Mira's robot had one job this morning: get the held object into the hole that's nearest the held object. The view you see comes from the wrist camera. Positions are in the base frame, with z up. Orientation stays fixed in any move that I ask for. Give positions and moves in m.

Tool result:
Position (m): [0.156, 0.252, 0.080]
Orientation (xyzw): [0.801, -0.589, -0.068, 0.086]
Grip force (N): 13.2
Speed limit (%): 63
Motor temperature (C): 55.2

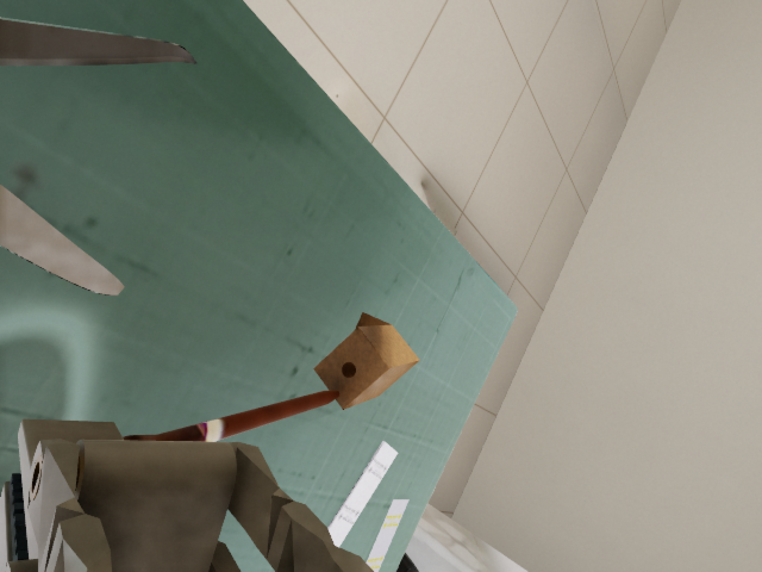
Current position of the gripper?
[0.156, 0.252, 0.080]
